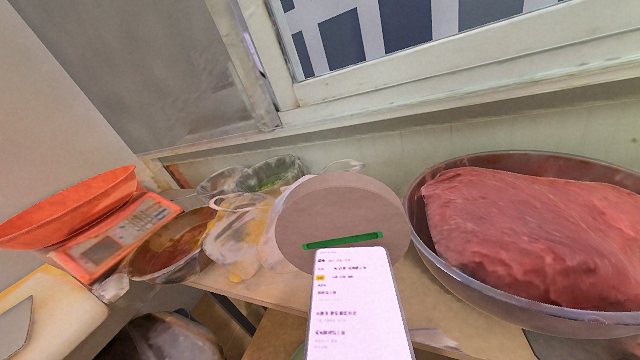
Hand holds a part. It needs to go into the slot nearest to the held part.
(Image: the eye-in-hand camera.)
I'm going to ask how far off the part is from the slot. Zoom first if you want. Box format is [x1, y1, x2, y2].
[250, 160, 450, 360]
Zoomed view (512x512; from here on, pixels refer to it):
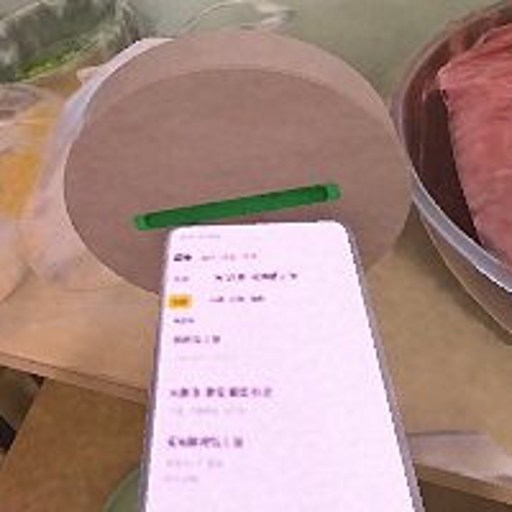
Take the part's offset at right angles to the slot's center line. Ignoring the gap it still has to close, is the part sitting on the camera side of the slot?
No
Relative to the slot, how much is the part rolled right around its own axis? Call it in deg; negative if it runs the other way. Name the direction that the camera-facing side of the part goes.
10
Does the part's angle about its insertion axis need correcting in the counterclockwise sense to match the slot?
Yes.
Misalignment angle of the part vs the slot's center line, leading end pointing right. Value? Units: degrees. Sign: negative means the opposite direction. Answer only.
0
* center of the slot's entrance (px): (233, 207)
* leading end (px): (256, 225)
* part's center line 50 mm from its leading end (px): (264, 339)
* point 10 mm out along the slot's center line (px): (233, 226)
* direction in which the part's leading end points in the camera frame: [0.06, -0.52, 0.85]
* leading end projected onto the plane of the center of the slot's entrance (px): (256, 220)
